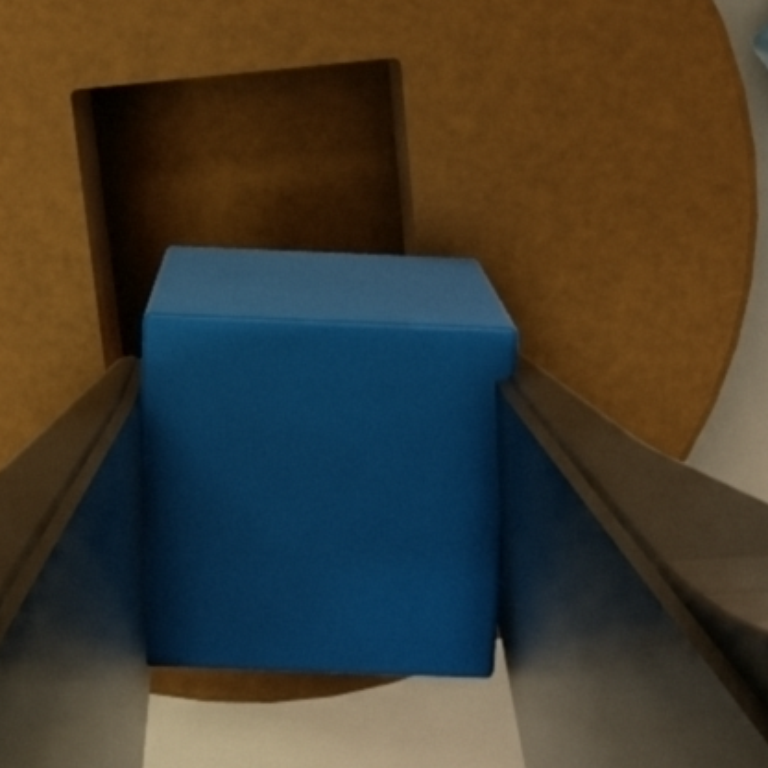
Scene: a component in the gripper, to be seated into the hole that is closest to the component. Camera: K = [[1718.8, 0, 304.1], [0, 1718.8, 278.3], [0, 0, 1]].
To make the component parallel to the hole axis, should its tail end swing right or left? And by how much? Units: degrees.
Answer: 1° right

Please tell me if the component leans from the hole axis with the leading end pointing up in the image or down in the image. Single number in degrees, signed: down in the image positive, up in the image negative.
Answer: 1

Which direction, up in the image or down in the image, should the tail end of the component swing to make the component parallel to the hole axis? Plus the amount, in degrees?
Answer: 1° down

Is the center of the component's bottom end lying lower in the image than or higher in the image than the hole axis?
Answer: Lower

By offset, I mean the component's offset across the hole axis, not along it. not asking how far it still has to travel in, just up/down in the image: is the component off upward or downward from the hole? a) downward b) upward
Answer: a

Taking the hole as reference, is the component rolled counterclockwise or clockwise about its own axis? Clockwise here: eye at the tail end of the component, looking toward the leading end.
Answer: Clockwise

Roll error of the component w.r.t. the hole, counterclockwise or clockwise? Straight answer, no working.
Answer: Clockwise

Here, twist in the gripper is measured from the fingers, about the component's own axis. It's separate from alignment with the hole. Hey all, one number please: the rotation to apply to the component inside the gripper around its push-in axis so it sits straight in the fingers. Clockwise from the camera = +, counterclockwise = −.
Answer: -5°
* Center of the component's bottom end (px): (315, 402)
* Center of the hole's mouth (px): (252, 236)
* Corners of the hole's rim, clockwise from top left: (69, 89), (400, 57), (427, 376), (109, 408)
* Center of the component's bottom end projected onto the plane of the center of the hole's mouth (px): (315, 400)
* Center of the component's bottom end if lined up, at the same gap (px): (252, 237)
